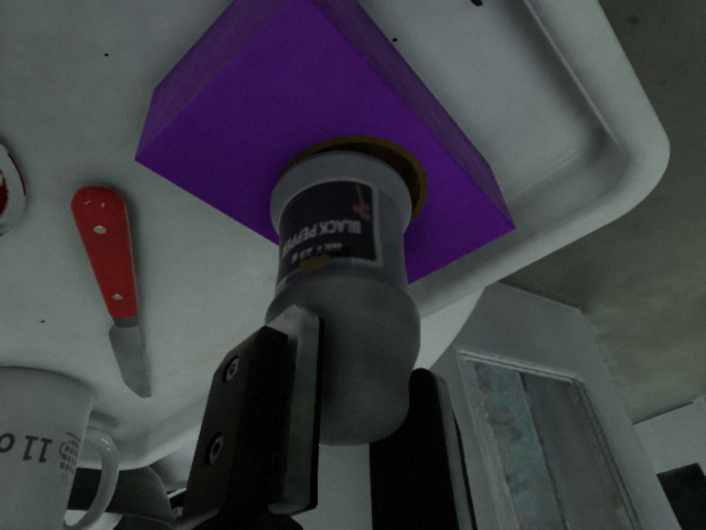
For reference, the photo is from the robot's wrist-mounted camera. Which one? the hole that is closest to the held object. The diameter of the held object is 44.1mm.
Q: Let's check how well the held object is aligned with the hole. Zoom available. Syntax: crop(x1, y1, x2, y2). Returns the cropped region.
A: crop(110, 70, 550, 510)
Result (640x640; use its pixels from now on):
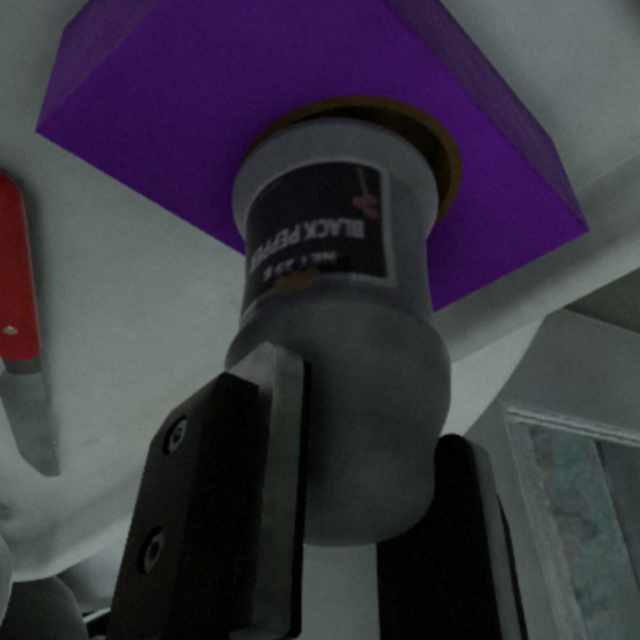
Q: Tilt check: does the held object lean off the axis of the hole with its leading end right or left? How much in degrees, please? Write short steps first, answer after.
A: Leading end at (335, 201)
50 mm back along its center line: (338, 397)
If it were straight, that would be at (359, 409)
The difference has a component of 18.6 px left
At about 5.88 px/mm, that's 18.6 / 5.88 = 3.2 mm
Its tail end leans asin(3.2 / 50) = 4° that way, so its leading end points right
Final answer: Right, 4°
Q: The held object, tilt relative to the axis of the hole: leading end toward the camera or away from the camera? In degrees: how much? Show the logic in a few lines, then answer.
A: If it were straight, the held object would be seen about 46° from end-on
It's seen about 40° from end-on
Its tail end leans 46 - 40 = 6° toward the camera, so its leading end points away from the camera
Final answer: Away, 6°
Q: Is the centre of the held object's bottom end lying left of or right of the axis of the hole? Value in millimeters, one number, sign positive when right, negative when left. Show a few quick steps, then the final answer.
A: Leading end at (335, 201), hole at (350, 188)
Gap along the axis ≈ 4.3 mm
Pushed straight in, it lands at (333, 187)
Its miss has a component of 16.6 px left
Scale that way ≈ 4.51 px/mm
Offset = 16.6 / 4.51 = 3.7 mm
Final answer: -3.7
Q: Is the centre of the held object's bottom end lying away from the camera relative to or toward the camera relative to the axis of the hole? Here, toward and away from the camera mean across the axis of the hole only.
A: Toward
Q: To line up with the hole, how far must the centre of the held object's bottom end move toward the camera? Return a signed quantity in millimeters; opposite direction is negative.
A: -0.9
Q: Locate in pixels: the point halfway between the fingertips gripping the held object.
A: (343, 421)
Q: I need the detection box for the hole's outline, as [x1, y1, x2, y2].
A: [248, 105, 451, 253]
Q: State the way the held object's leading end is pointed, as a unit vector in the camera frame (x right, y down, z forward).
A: [-0.03, -0.74, 0.68]
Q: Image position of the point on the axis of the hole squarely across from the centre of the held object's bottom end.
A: (352, 202)
